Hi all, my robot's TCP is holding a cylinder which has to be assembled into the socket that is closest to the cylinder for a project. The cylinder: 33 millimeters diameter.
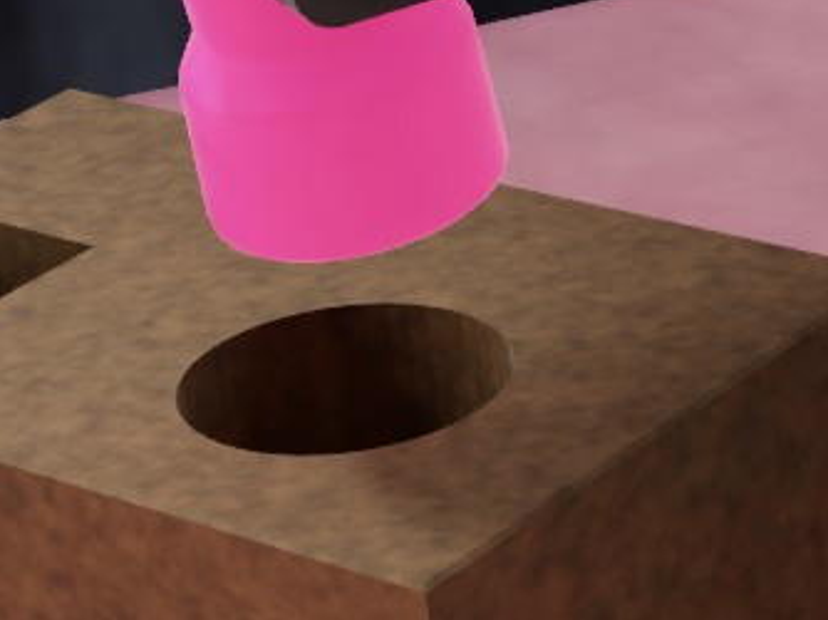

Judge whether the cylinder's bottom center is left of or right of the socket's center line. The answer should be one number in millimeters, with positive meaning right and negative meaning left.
4.5
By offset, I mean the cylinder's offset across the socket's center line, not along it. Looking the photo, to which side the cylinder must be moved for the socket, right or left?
Left
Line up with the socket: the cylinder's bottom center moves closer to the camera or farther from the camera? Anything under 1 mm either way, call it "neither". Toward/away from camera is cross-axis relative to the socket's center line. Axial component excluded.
Farther
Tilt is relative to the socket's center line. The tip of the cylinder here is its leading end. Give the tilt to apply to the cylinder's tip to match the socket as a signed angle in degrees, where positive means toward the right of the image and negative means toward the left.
-5.6°
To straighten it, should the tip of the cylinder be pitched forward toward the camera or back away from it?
The tip should be pitched forward toward the camera.
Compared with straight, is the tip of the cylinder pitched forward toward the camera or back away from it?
The tip is pitched back away from the camera.
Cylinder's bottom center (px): (361, 196)
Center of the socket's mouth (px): (344, 376)
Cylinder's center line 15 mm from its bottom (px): (330, 71)
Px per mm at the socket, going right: 8.8
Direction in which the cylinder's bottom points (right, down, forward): [0.22, 0.86, 0.47]
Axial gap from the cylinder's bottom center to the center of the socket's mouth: 28.1 mm
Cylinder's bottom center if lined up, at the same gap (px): (313, 150)
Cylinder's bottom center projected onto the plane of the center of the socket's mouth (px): (391, 428)
